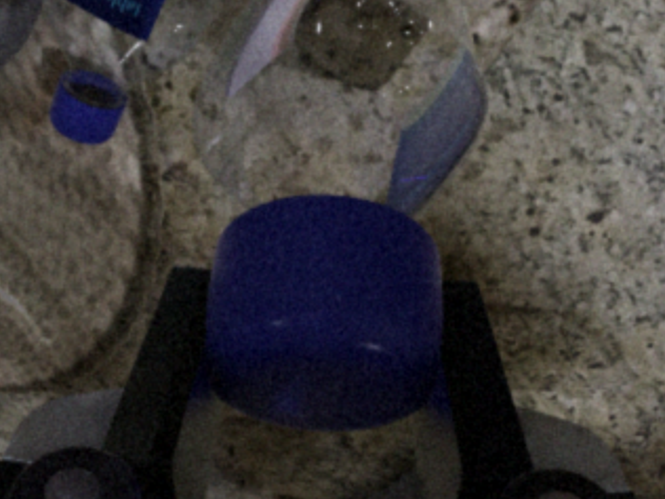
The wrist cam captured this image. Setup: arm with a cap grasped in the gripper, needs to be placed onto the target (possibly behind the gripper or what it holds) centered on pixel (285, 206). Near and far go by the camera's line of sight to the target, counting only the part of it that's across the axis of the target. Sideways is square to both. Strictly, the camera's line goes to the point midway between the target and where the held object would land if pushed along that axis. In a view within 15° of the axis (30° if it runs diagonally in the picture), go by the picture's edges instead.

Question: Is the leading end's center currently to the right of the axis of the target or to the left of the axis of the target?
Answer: right
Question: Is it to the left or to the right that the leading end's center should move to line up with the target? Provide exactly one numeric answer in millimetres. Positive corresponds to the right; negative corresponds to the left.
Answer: -9.2
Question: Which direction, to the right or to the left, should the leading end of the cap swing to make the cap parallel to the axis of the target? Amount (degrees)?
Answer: right, 15°
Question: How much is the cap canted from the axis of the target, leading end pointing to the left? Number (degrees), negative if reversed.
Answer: +15
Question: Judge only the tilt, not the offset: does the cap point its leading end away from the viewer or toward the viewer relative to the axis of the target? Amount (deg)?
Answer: toward, 21°
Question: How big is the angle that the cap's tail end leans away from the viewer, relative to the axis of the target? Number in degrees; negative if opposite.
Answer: +21
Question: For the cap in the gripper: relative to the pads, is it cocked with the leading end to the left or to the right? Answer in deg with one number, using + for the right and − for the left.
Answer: +1
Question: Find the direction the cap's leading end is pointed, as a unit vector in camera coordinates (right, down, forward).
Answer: [0.05, -0.75, 0.66]
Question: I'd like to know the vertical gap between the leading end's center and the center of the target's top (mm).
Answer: 15.4 mm
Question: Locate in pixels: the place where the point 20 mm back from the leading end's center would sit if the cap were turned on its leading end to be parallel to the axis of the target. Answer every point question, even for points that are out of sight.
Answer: (296,355)
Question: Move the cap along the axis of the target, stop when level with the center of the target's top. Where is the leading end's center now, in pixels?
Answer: (343,216)
